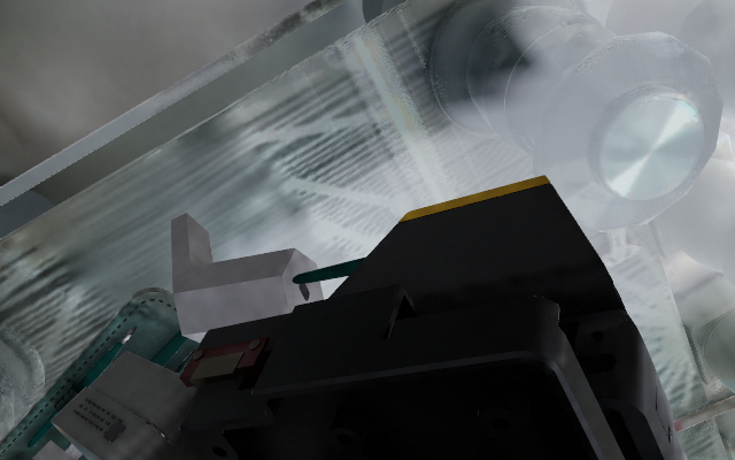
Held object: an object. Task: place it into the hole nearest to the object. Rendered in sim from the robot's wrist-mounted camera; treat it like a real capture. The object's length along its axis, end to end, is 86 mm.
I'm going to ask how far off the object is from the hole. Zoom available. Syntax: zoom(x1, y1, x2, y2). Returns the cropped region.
zoom(270, 220, 390, 340)
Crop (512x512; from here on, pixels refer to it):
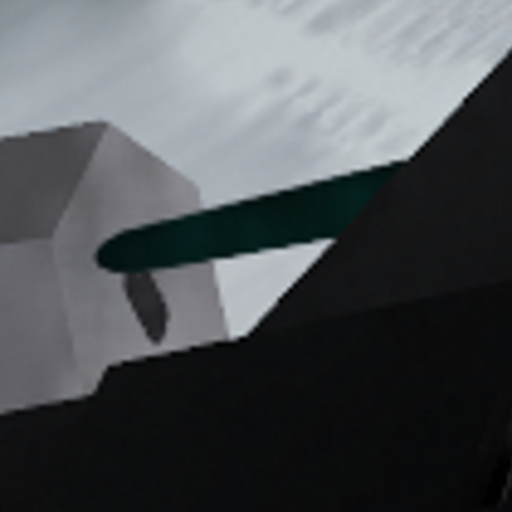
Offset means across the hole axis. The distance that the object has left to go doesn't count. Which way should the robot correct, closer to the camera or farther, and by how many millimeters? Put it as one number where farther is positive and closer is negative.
+7 mm
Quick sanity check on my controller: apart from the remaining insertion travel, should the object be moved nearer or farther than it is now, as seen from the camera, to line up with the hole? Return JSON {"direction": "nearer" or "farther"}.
{"direction": "farther"}
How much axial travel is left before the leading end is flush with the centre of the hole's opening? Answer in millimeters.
1 mm
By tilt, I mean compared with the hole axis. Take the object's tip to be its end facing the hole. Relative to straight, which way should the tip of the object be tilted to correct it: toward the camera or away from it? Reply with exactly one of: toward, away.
toward
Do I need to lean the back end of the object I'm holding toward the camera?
No.
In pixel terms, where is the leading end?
(102, 258)
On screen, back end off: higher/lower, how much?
Higher, 2.5°
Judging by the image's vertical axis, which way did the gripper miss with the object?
Up
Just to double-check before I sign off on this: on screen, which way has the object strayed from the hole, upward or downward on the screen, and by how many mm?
Upward, 4 mm
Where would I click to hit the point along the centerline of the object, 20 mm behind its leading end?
(320, 210)
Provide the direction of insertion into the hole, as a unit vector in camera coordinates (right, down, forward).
[-0.90, 0.17, 0.40]
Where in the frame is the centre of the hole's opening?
(146, 299)
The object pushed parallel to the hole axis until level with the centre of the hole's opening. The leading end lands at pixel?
(91, 260)
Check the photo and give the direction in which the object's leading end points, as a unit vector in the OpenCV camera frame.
[-0.82, 0.21, 0.53]
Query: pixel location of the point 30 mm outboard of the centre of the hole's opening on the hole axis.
(506, 243)
